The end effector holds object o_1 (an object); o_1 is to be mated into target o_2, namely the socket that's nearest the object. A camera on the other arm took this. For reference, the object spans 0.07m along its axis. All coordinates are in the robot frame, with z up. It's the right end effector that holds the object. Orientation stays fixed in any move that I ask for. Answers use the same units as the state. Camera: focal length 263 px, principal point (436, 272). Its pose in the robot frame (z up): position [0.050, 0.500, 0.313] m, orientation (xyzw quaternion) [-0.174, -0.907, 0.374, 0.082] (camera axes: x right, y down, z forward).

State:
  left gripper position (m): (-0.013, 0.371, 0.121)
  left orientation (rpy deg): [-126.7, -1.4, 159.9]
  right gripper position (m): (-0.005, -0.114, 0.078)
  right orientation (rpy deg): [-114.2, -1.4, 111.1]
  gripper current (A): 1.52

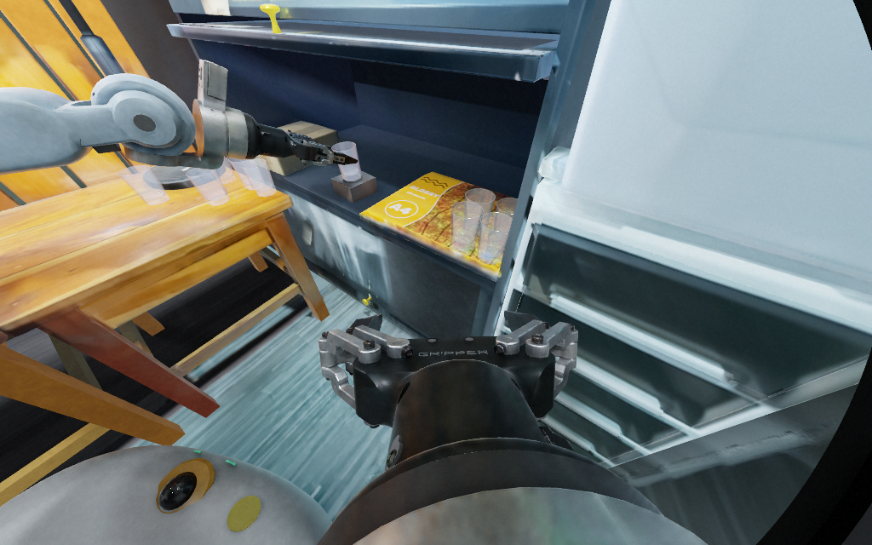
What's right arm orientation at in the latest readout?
[-114.2, -1.4, 111.1]
